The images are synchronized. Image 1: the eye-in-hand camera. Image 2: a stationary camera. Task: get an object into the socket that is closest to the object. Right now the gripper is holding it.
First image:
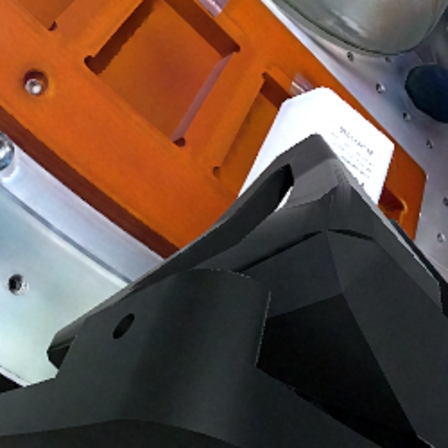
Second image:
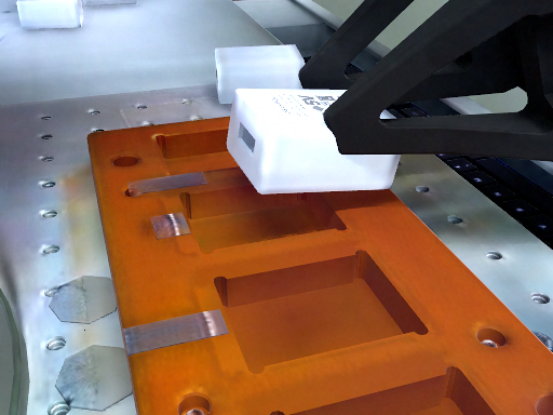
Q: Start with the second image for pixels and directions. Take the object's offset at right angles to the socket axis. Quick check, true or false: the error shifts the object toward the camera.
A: False
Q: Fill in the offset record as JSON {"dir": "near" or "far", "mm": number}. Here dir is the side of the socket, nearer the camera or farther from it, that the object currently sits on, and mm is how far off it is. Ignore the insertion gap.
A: {"dir": "far", "mm": 8.0}
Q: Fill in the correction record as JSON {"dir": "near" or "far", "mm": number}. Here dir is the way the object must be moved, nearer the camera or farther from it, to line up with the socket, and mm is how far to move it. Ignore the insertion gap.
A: {"dir": "near", "mm": 8.0}
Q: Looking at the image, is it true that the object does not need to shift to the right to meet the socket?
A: Yes
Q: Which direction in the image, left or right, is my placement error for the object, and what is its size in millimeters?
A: Right, 14.8 mm
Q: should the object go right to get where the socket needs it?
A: no
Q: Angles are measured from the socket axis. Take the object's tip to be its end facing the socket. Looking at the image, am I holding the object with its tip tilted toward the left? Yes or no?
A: Yes
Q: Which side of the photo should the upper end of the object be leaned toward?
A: The left.
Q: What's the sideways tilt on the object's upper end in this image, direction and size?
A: Right, 10°
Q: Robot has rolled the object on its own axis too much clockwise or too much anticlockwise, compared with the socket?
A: anticlockwise
